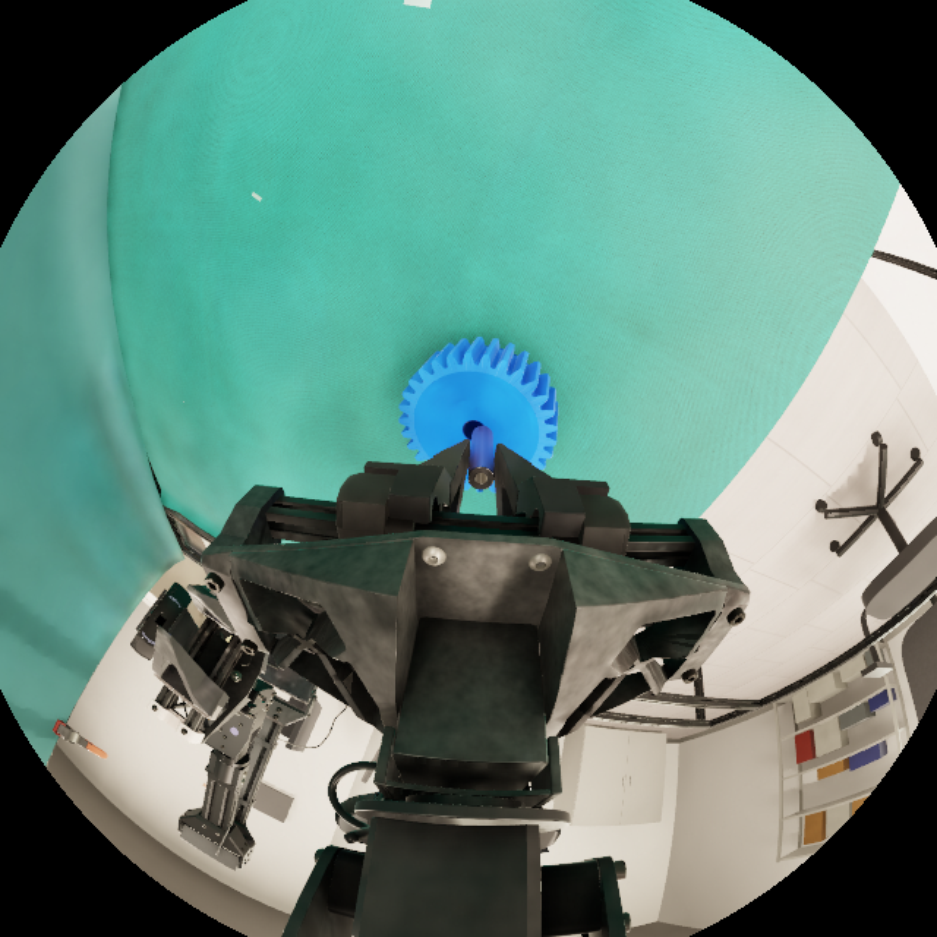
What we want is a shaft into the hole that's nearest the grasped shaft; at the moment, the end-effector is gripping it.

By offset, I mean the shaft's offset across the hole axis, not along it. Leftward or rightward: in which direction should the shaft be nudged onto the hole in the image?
Leftward

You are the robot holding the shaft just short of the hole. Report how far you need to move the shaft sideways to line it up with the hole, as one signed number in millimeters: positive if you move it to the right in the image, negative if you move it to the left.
-5.2 mm

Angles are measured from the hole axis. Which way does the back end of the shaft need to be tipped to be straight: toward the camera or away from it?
The back end needs to be tipped away from the camera.

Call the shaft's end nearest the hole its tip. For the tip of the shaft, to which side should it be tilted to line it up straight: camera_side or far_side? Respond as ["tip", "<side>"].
["tip", "camera_side"]

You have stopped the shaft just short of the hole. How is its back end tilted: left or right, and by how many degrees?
Right, 7°
